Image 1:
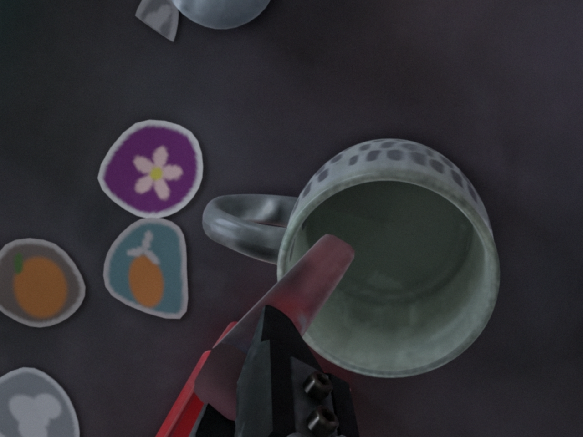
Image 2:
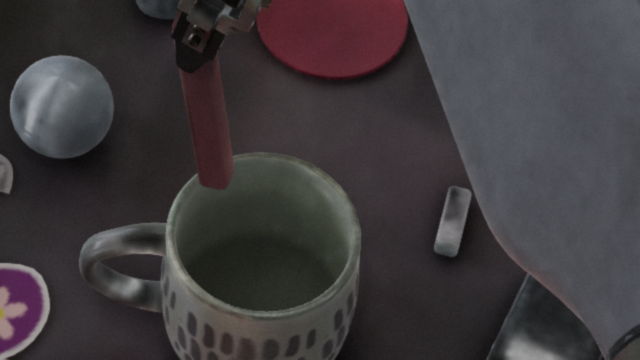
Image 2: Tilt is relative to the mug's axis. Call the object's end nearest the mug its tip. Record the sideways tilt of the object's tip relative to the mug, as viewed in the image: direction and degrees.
Right, 7°

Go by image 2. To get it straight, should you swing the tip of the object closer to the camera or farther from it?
farther

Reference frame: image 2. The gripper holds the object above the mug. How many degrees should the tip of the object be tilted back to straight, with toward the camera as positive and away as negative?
-2°

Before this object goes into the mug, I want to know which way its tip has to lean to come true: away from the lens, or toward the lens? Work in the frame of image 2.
Away from the lens

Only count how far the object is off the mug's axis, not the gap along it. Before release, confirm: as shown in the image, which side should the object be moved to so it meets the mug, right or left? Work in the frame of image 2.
Right

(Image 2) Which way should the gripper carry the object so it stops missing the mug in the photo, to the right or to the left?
It should carry it to the right.

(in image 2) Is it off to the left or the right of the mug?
left

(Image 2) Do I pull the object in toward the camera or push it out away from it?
Pull it in toward the camera, 13.2 mm.

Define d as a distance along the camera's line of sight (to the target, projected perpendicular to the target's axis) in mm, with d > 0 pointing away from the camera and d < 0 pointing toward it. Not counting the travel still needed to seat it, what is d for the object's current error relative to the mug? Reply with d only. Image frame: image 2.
13.2

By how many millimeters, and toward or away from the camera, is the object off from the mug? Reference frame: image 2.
13.2 mm away from the camera.
